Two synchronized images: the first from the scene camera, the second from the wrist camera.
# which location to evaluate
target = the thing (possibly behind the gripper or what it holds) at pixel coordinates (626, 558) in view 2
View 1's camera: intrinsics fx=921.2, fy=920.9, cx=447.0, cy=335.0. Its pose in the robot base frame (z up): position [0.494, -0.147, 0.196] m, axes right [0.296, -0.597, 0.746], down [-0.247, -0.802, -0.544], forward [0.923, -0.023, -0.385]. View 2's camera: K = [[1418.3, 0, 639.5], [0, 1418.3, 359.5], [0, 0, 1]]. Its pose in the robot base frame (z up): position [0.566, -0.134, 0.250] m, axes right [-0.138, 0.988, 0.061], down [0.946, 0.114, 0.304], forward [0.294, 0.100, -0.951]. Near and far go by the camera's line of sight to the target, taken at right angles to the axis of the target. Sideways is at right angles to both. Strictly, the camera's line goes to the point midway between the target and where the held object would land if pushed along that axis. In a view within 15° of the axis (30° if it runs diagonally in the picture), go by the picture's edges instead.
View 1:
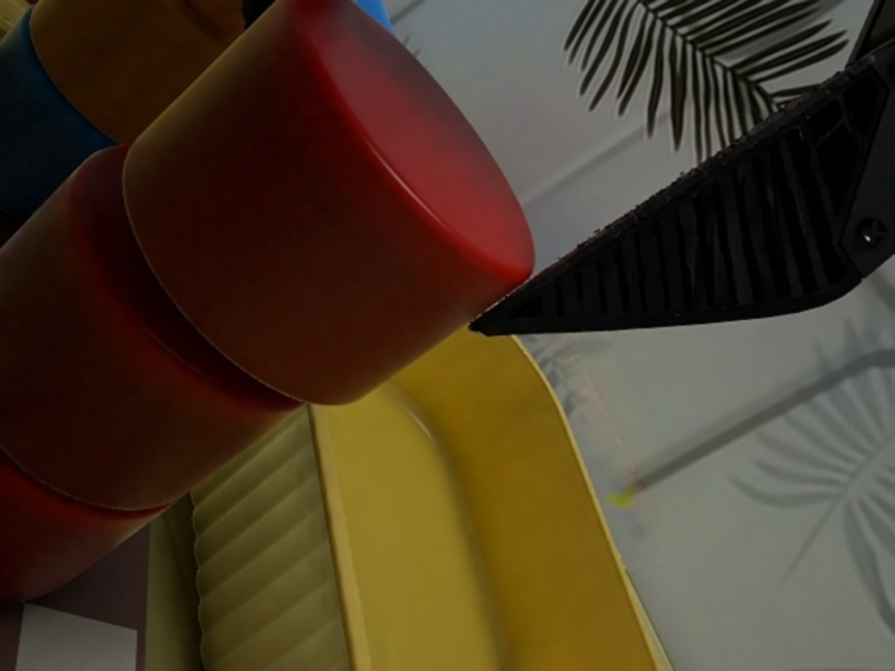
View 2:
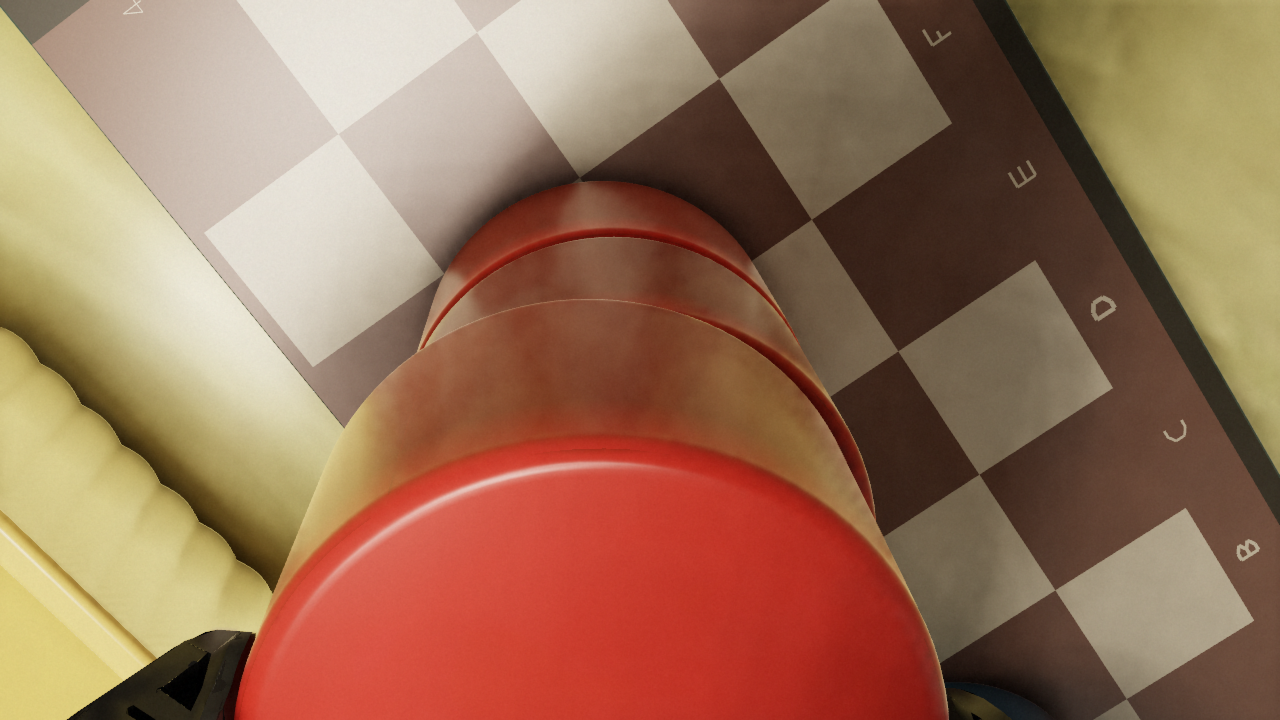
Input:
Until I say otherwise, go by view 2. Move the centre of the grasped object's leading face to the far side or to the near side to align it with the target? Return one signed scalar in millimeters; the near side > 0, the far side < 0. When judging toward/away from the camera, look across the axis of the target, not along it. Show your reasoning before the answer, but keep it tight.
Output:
View 2: leading end at (587, 554), target at (626, 558)
View 1: leading end at (258, 268), target at (219, 268)
Let g be the gap along the axis, d the offset away from view 2's camera, and s the offset to the right in view 2
s ≈ -4.0 mm
In view 2 it looks -0.9 mm out along the axis: 0.44 g + 0.9 d + 0.03 s = -0.9
In view 1 it looks 4.7 mm out along the axis: 0.86 g + 0.51 d = 4.7
Solving: g = 8.4 mm, d = -5.0 mm
Answer: -5.0
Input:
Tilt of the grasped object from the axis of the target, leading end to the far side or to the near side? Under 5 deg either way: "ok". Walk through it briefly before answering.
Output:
If it were straight, the grasped object would be seen about 26° from end-on
It's seen about 27° from end-on
Its tail end leans 27 - 26 = 1° to the far side, so its leading end points to the near side
Answer: ok
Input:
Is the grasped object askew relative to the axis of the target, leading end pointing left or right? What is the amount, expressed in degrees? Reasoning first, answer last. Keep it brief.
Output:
Leading end at (587, 554)
20 mm back along its center line: (591, 661)
If it were straight, that would be at (593, 656)
The difference has a component of 2.5 px left
At about 11.67 px/mm, that's 2.5 / 11.67 = 0.2 mm
Its tail end leans asin(0.2 / 20) = 1° that way, so its leading end points right
Answer: Right, 1 deg
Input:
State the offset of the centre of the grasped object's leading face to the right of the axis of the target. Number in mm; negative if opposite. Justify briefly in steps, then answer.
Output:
Leading end at (587, 554), target at (626, 558)
Gap along the axis ≈ 8.3 mm
Pushed straight on, it lands at (585, 520)
Its miss has a component of 38.0 px left
Scale that way ≈ 9.5 px/mm
Offset = 38.0 / 9.5 = 4.0 mm
Answer: -4.0
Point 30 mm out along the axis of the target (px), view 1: (343, 159)
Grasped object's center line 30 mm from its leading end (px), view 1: (394, 154)
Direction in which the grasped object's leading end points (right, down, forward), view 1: [-0.76, 0.55, 0.36]
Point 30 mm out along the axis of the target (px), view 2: (645, 711)
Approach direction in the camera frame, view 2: [-0.06, -0.30, 0.95]
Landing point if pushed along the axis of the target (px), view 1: (225, 297)
